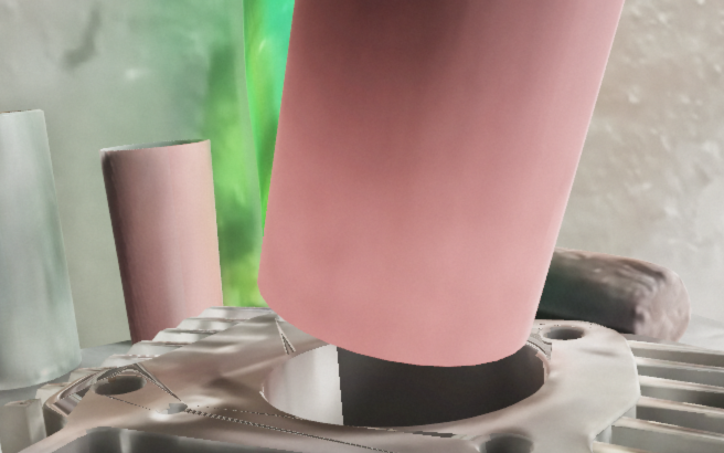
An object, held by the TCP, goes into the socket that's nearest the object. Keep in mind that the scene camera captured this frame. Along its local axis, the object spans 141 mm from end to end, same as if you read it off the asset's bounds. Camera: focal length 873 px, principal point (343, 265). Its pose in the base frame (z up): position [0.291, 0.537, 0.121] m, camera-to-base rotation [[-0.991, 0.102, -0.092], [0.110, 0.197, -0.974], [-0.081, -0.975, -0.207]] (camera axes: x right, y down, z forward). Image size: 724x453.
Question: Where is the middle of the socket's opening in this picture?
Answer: (402, 370)
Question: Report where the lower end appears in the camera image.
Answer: (393, 297)
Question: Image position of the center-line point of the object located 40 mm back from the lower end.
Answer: (443, 59)
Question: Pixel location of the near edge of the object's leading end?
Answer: (391, 361)
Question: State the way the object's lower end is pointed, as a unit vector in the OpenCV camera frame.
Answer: [-0.17, 0.92, 0.37]
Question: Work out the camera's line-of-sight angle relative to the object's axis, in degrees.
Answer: 67 deg
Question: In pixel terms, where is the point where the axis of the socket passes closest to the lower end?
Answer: (397, 299)
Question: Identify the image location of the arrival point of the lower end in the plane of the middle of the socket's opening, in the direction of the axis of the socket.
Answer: (398, 367)
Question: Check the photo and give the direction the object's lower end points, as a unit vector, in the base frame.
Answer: [0.22, -0.19, -0.96]
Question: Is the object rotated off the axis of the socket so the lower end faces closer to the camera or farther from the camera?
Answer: farther
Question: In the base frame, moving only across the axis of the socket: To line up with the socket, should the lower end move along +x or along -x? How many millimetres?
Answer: -x, 0.4 mm
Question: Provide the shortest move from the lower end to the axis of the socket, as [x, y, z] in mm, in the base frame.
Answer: [-0.4, 1.3, 0.0]
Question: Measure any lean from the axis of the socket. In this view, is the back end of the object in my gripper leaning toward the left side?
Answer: No
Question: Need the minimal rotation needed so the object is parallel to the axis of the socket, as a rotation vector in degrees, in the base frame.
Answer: [11, 13, 0]
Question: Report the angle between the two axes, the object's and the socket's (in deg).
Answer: 17 deg
